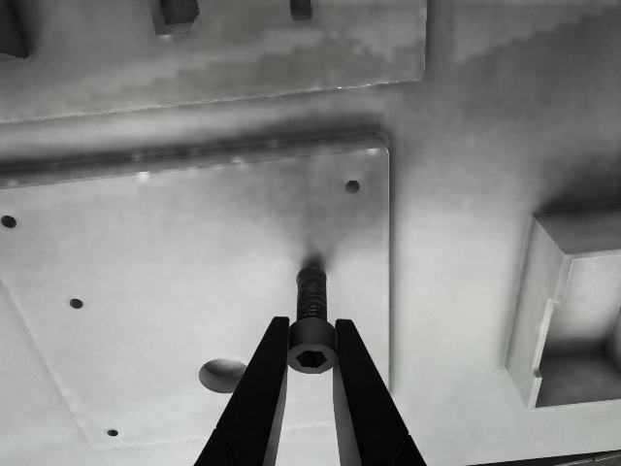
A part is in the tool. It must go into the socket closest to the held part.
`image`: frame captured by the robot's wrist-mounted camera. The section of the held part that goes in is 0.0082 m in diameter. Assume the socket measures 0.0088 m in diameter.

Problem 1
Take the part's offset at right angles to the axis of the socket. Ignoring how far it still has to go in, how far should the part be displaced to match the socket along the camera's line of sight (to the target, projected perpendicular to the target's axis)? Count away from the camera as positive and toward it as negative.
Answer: +1.9 mm
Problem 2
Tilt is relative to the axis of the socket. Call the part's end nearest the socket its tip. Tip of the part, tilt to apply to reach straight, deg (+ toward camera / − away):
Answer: -6°
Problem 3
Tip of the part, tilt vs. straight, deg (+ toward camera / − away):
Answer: 6°
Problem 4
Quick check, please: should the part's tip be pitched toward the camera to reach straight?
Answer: No
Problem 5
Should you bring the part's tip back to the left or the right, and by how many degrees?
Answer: The left, 4°
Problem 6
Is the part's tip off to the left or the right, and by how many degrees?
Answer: The right, 4°
